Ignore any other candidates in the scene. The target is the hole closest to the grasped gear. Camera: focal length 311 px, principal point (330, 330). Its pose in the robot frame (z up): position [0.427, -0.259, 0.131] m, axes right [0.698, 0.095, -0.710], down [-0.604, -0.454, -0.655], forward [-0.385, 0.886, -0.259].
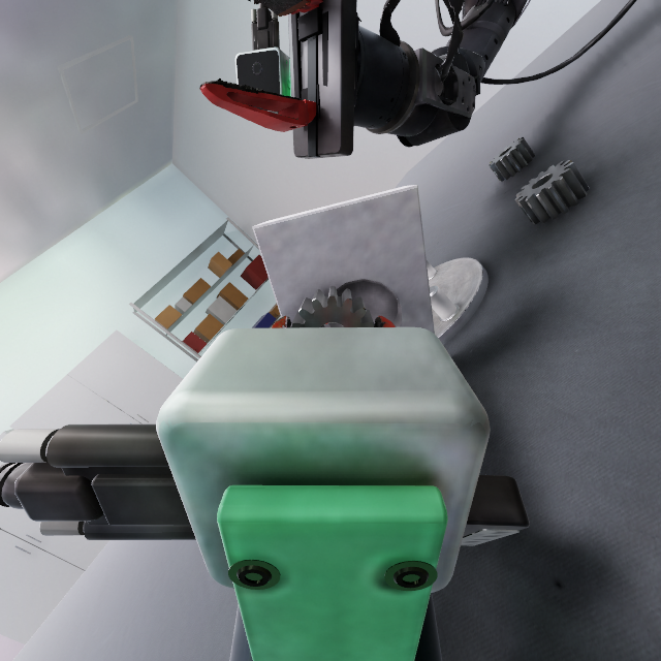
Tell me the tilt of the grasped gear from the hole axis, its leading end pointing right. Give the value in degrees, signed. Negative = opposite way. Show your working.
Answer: Leading end at (333, 322)
10 mm back along its center line: (333, 328)
If it were straight, that would be at (333, 330)
The difference has a component of 0.4 px right
At about 1.86 px/mm, that's 0.4 / 1.86 = 0.2 mm
Its rear end leans asin(0.2 / 10) = 1° that way, so its leading end points left
Answer: -1

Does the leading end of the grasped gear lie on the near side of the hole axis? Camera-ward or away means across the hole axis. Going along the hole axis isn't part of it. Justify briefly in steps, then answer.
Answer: Leading end at (333, 322), hole at (362, 317)
Gap along the axis ≈ 4.3 mm
Pushed straight in, it lands at (333, 320)
Its miss has a component of 1.6 px to the far side
Scale that way ≈ 1.6 px/mm
Offset = 1.6 / 1.6 = 1.0 mm
Answer: No

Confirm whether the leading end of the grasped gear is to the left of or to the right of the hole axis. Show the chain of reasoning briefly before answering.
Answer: Leading end at (333, 322), hole at (362, 317)
Gap along the axis ≈ 4.3 mm
Pushed straight in, it lands at (333, 320)
Its miss has a component of 28.4 px left
Scale that way ≈ 1.73 px/mm
Offset = 28.4 / 1.73 = 16.4 mm
Answer: Left

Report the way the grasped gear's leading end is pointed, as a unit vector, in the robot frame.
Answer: [-0.16, 0.99, -0.06]

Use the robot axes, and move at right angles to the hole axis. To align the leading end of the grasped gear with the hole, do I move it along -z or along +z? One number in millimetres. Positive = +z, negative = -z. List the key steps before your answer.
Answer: Move right ≈ 16.4 mm, along [0.73, 0.05, -0.68]
Move to the far side ≈ -1.0 mm, along [-0.68, -0.05, -0.73]
z: 16.4 × -0.68 + -1.0 × -0.73 = -10.4 mm
Answer: -10.4

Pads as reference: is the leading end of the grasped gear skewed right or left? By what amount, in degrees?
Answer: 0 deg

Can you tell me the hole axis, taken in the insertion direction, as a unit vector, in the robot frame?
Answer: [-0.07, 1.00, 0.00]

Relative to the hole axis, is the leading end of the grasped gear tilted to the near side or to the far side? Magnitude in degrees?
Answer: 6 deg to the far side

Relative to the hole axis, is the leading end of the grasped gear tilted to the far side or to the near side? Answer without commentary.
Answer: Far side

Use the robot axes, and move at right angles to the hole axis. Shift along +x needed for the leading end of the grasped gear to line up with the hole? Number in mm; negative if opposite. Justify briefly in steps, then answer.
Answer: Move right ≈ 16.4 mm, along [0.73, 0.05, -0.68]
Move to the far side ≈ -1.0 mm, along [-0.68, -0.05, -0.73]
x: 16.4 × 0.73 + -1.0 × -0.68 = 12.7 mm
Answer: 12.7
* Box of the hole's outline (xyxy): [323, 279, 401, 352]
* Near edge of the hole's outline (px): (362, 279)
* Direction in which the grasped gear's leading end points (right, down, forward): [0.03, -0.31, 0.95]
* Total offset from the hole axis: 16.4 mm
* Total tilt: 6 deg
